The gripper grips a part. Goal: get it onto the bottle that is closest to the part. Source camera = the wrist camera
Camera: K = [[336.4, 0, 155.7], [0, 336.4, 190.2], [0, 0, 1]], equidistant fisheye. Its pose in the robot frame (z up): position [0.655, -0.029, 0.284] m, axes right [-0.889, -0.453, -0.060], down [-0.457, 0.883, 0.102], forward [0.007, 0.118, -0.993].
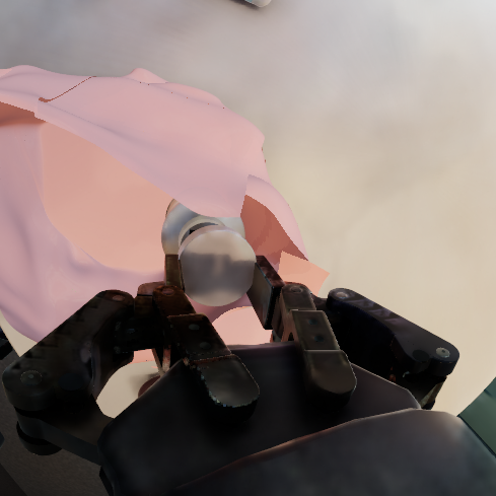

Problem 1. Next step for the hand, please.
It's lined up and straight, so guide it straight on.
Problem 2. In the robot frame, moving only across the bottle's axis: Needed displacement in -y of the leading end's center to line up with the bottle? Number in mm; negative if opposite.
-0.2
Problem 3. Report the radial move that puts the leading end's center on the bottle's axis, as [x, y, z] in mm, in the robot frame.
[2.3, 0.2, 0.0]
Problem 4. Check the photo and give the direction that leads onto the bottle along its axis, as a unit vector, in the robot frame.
[0.00, 0.00, -1.00]
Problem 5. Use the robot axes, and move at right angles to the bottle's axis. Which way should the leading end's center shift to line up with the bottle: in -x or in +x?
+x
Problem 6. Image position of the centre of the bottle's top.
[206, 248]
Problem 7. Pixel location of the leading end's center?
[214, 262]
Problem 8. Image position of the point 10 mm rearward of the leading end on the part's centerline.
[216, 268]
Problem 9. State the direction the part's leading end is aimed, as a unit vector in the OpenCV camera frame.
[0.05, -0.11, 0.99]
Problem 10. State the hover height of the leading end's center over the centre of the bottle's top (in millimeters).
23.4 mm
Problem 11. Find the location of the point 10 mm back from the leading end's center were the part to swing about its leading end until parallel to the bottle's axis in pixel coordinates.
[216, 268]
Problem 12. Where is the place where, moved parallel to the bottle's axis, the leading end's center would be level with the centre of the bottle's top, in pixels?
[210, 249]
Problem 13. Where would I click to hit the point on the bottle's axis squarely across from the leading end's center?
[210, 260]
